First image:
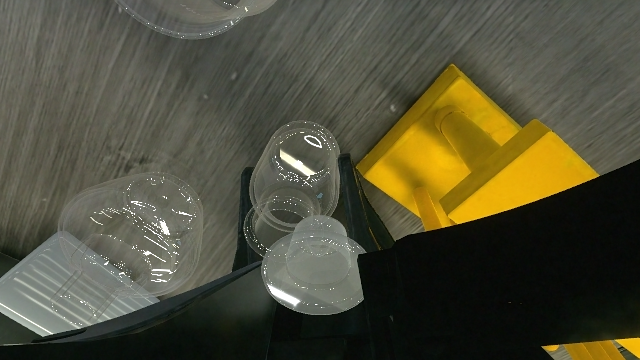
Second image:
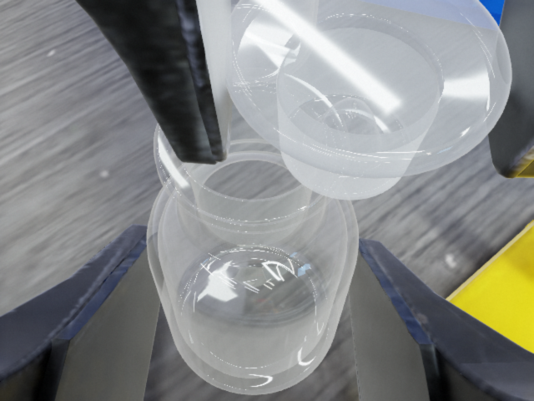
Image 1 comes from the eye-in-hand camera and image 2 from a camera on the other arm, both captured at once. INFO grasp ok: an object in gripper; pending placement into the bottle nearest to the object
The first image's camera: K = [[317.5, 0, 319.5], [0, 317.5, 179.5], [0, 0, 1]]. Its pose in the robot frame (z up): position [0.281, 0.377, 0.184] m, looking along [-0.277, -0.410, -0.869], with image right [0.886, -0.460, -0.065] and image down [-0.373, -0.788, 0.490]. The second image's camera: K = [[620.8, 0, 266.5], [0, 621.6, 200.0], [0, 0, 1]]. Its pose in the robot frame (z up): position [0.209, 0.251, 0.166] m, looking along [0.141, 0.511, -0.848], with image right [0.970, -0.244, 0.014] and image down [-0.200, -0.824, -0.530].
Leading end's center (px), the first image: (320, 236)
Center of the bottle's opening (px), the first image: (283, 234)
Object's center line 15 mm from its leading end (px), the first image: (318, 263)
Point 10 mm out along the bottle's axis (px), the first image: (278, 251)
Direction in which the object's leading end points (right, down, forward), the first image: [0.05, -0.50, 0.86]
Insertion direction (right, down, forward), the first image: [0.07, -0.49, 0.87]
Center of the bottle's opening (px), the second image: (251, 138)
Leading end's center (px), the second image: (344, 144)
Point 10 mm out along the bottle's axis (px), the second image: (251, 98)
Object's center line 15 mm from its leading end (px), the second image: (358, 81)
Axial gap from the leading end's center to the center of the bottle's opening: 0.0017 m
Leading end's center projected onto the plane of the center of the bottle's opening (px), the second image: (343, 150)
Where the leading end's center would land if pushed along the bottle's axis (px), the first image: (320, 233)
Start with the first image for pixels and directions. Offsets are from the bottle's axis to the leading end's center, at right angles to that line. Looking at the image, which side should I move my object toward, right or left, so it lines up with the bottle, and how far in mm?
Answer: Left, 14.9 mm
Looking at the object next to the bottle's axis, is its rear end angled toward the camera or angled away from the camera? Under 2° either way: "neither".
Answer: neither
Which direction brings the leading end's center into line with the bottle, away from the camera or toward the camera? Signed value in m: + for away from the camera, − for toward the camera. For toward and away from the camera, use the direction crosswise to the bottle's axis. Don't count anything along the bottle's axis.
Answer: 0.0038
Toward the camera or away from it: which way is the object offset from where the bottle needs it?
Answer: Toward
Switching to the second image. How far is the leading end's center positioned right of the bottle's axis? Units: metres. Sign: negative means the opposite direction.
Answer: 0.0154
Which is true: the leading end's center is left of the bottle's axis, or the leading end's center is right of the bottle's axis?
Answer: Right
